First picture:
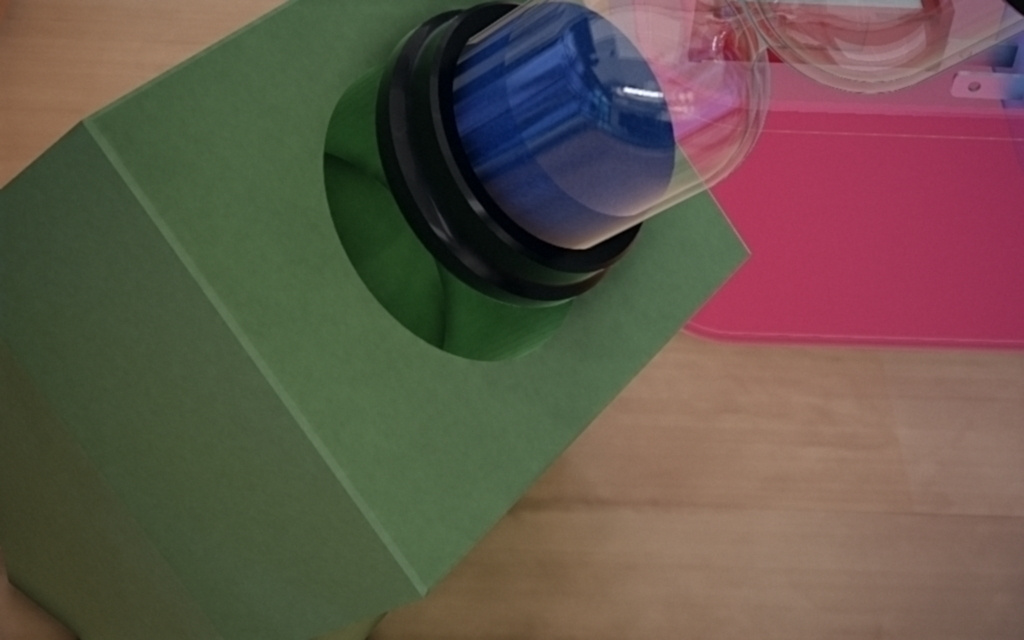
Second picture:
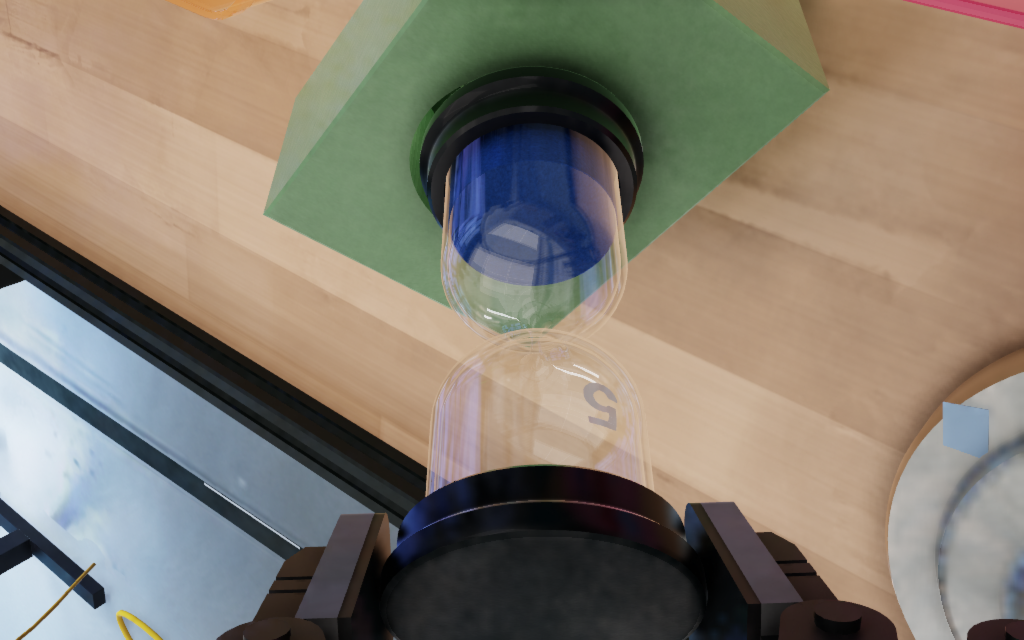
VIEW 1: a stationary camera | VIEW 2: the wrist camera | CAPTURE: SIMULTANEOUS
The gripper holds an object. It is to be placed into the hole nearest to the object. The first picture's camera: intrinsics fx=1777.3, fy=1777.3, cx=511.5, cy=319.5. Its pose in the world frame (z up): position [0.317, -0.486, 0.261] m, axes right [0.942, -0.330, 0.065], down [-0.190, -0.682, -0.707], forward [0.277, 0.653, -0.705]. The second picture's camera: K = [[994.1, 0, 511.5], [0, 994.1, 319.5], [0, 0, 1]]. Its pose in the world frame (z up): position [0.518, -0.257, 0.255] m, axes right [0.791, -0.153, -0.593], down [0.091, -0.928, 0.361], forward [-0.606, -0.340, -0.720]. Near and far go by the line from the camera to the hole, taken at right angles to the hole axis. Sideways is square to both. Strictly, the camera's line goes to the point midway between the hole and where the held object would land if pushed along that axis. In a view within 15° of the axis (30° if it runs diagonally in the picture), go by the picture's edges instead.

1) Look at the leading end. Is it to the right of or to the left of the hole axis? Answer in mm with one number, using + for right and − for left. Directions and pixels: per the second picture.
2.3
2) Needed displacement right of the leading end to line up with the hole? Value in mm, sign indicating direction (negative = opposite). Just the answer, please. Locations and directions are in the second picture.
-2.3
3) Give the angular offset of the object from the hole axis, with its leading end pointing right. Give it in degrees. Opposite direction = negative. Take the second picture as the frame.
-1
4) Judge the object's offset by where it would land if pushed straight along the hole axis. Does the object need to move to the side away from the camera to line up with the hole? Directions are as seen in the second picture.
Yes
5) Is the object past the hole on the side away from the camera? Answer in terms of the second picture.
No
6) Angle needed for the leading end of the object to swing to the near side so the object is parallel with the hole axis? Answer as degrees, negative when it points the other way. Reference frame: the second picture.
0
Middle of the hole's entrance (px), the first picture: [458, 207]
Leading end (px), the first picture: [496, 163]
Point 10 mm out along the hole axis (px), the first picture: [501, 181]
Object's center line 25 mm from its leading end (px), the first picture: [612, 96]
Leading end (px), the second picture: [531, 158]
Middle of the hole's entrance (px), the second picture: [520, 168]
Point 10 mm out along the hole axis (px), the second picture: [519, 198]
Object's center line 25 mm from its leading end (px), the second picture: [533, 240]
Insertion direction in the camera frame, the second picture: [0.02, -0.73, 0.68]
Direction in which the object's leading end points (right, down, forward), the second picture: [0.00, -0.74, 0.67]
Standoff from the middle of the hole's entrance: 5.1 mm
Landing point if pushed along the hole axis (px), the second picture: [531, 143]
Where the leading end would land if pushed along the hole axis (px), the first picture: [474, 176]
